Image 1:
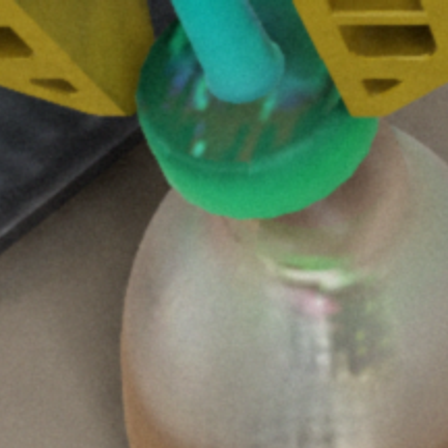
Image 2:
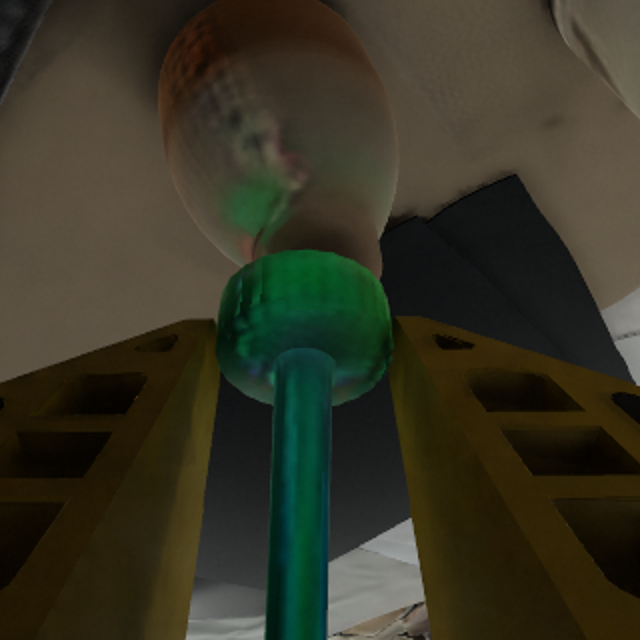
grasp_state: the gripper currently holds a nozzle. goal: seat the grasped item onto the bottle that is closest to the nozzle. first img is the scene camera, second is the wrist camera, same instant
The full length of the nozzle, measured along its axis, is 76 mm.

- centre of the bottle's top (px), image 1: (311, 153)
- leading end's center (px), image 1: (268, 123)
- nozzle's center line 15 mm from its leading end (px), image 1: (240, 60)
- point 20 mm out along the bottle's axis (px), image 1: (305, 71)
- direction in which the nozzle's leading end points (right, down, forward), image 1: [0.16, 0.49, 0.86]
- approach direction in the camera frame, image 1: [-0.02, 0.48, 0.87]
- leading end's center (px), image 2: (303, 306)
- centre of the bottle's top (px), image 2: (325, 279)
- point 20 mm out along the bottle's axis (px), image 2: (352, 365)
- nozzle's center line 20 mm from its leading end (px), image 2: (304, 406)
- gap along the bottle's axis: 6 mm
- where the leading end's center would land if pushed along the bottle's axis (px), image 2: (297, 282)
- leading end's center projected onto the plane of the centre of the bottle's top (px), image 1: (270, 147)
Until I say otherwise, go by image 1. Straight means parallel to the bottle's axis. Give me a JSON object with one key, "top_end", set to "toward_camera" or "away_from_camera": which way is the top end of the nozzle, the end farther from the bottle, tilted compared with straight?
{"top_end": "away_from_camera"}
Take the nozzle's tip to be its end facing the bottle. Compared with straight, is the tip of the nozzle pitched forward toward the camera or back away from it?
The tip is pitched forward toward the camera.
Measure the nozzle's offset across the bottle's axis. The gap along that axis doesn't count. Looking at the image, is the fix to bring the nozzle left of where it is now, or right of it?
The fix is to bring it right.
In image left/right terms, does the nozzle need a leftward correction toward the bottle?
No
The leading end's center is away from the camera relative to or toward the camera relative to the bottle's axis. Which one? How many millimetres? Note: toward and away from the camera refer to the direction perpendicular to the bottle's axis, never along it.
2 mm away
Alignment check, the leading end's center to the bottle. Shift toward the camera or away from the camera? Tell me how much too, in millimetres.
2 mm toward
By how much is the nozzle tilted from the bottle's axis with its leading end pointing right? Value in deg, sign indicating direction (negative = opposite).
+11
